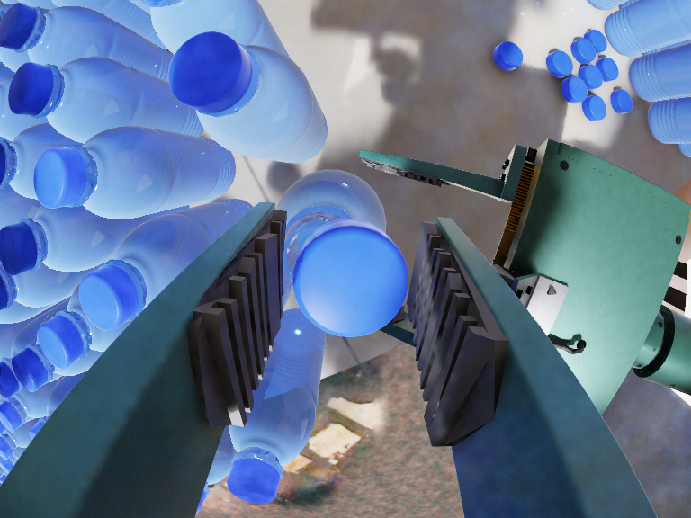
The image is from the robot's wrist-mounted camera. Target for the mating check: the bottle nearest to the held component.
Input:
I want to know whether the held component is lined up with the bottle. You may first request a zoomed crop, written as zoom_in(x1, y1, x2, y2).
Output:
zoom_in(220, 180, 470, 430)
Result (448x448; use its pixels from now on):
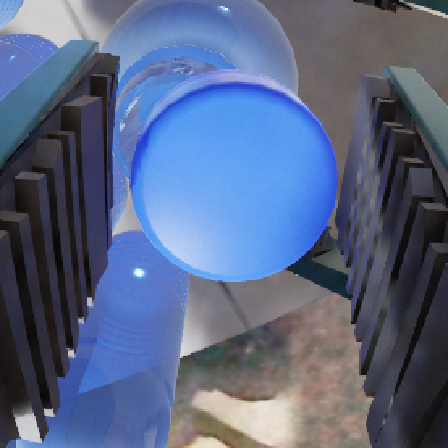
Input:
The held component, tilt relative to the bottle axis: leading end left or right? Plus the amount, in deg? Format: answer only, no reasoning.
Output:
left, 4 deg
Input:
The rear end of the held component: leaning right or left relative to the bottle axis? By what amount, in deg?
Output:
right, 4 deg
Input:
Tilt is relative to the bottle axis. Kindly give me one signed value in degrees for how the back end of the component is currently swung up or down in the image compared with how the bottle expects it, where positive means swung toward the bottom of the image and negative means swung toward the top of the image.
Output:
-3°
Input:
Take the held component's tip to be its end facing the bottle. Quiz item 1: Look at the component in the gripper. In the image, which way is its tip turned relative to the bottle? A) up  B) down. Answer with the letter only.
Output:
B
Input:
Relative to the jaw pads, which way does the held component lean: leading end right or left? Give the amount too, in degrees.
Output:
left, 4 deg
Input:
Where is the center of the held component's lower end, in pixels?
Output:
(230, 164)
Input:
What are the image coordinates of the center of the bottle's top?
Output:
(176, 138)
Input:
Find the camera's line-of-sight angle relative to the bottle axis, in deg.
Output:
16 deg
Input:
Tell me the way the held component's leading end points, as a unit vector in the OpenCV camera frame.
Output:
[-0.05, -0.21, 0.98]
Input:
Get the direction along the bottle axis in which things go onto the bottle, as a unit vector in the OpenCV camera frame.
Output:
[0.02, -0.26, 0.97]
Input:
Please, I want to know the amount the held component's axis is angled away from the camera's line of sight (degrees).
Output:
15 deg
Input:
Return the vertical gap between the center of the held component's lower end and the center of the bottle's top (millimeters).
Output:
17.0 mm
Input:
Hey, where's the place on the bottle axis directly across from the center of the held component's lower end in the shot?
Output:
(165, 166)
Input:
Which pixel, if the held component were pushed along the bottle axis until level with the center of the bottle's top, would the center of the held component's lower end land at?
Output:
(230, 136)
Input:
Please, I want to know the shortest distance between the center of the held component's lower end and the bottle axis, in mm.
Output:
10.0 mm
